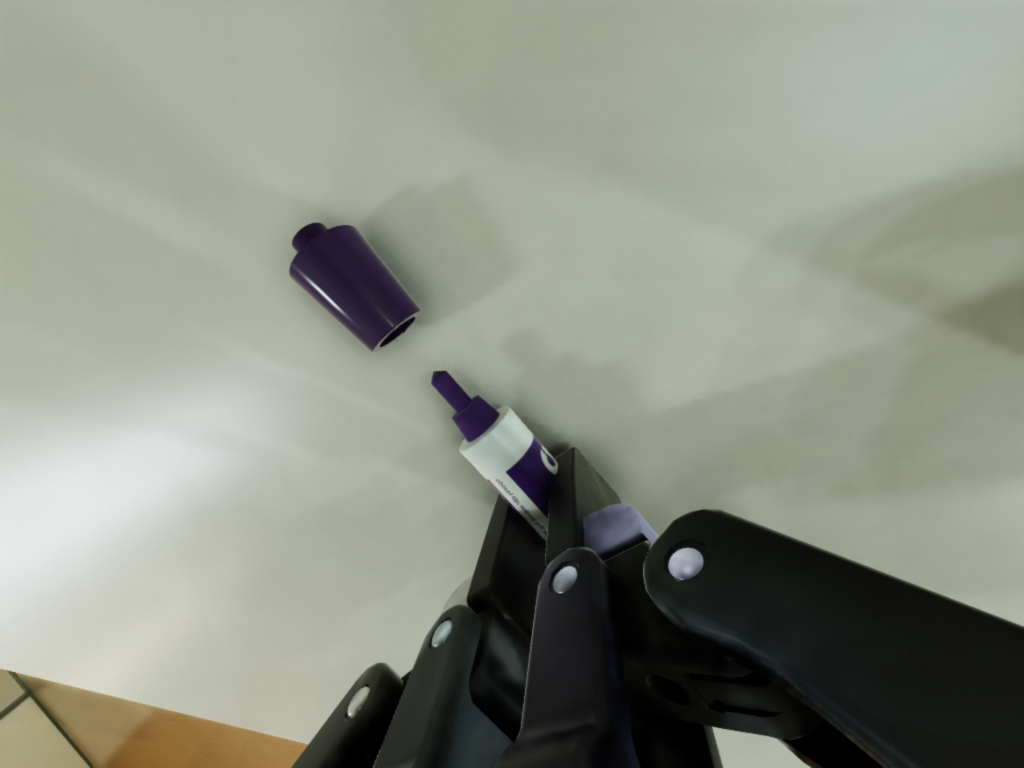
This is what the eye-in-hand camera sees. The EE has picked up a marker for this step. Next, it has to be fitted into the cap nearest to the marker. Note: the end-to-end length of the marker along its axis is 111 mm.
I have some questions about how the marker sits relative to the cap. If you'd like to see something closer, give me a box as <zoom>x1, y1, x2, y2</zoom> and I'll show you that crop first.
<zoom>330, 270, 510, 450</zoom>
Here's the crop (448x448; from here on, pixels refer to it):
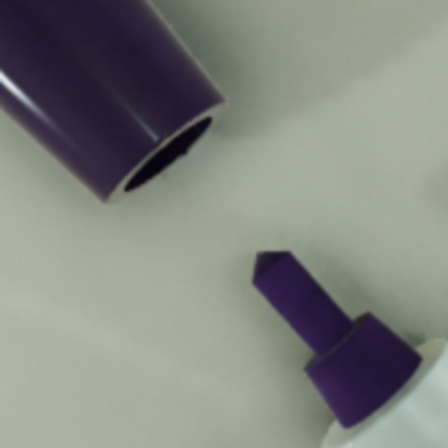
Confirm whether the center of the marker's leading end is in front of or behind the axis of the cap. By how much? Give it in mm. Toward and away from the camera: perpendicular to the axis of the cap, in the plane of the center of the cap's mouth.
in front, 1.7 mm
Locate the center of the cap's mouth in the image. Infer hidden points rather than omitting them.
(169, 154)
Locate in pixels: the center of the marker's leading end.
(256, 251)
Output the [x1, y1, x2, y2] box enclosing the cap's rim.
[124, 117, 212, 192]
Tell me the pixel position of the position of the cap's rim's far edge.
(174, 160)
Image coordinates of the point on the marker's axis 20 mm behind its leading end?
(388, 398)
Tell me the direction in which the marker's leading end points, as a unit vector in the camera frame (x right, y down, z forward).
[-0.64, -0.75, -0.16]
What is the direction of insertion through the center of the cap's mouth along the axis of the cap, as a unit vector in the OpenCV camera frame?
[-0.65, -0.74, -0.17]
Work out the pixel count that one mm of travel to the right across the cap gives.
10.2
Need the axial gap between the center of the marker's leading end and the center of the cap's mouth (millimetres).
12.8 mm
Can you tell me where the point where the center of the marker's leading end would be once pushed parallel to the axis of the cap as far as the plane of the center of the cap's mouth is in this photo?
(165, 153)
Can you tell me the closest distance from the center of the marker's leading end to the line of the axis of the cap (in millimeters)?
1.7 mm
